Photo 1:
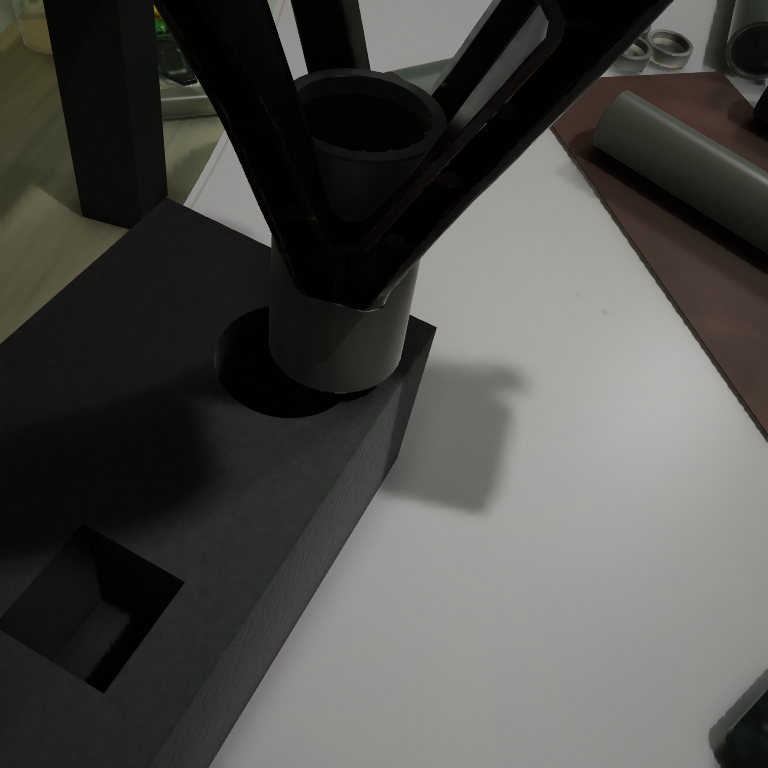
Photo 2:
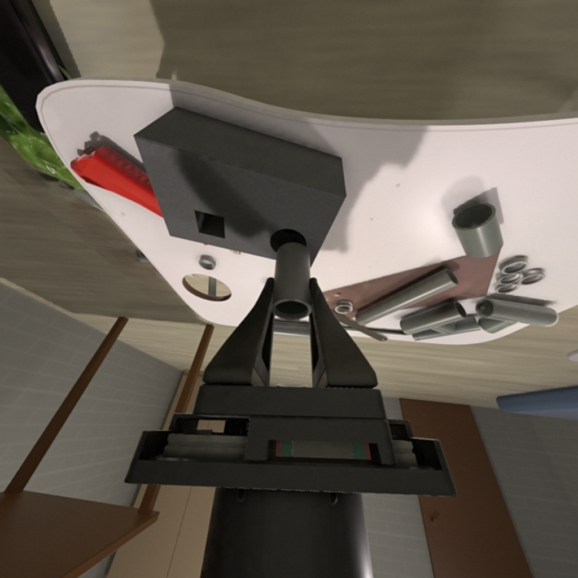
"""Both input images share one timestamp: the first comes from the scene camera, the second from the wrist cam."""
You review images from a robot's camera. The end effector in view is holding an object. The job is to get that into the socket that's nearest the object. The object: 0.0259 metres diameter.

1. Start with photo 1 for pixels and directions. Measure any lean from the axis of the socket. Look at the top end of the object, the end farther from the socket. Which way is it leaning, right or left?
Left
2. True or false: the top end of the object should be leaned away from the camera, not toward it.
False
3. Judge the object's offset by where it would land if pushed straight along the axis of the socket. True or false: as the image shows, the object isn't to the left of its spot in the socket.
True
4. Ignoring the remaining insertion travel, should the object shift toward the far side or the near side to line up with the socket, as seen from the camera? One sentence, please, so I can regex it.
It should shift toward the near side.
